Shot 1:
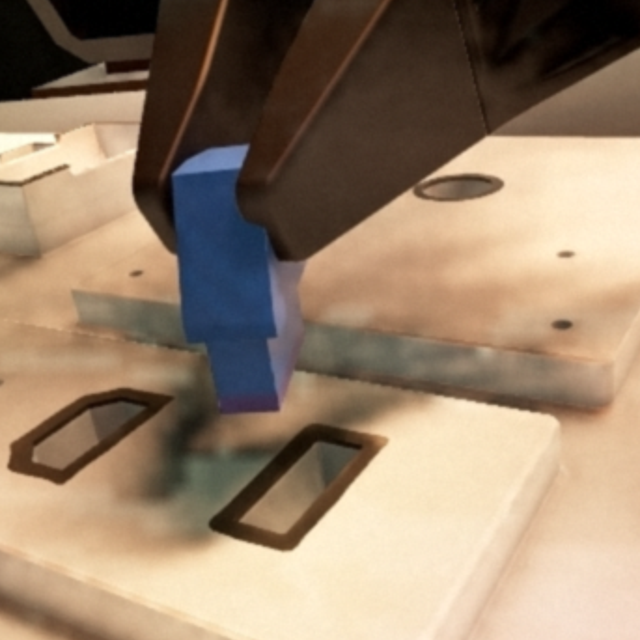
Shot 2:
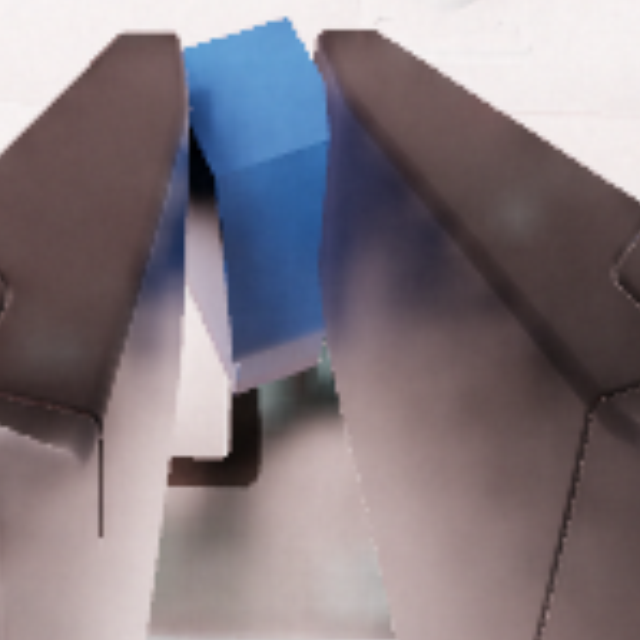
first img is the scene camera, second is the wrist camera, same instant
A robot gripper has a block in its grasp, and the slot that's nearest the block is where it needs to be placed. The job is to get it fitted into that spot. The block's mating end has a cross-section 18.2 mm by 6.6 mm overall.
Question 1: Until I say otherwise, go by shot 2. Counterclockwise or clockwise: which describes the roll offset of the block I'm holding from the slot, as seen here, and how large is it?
Counterclockwise, 23°.
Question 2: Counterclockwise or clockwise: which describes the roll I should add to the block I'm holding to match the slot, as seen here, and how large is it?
Clockwise, 23°.
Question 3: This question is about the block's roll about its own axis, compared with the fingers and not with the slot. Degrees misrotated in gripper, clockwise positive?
-20°
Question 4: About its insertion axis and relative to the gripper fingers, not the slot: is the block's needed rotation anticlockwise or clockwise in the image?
clockwise
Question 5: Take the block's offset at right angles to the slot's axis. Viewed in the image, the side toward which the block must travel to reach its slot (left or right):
Left
